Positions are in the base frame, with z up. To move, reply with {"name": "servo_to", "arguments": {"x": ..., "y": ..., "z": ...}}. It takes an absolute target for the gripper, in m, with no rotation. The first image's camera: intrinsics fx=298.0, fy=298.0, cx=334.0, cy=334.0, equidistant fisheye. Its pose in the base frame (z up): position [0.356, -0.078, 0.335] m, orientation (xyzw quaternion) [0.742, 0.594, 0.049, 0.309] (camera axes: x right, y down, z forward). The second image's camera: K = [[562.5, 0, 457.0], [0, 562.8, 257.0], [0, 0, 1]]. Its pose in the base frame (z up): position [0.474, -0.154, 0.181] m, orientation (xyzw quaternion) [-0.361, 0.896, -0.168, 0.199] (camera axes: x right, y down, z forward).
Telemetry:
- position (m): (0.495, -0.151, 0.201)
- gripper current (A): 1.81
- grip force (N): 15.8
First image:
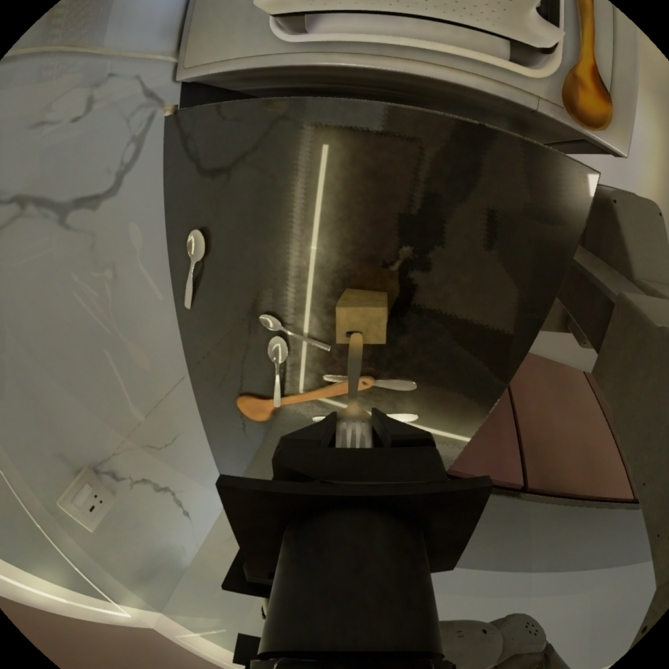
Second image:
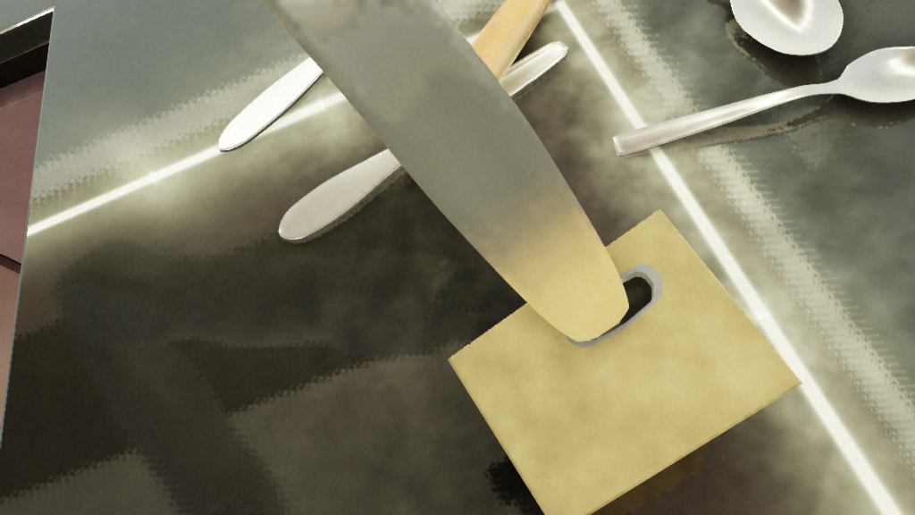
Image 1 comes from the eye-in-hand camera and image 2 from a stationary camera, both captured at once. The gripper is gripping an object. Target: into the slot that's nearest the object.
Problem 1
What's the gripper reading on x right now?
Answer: 0.495 m
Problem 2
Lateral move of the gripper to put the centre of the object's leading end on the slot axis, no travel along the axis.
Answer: {"name": "servo_to", "arguments": {"x": 0.497, "y": -0.155, "z": 0.202}}
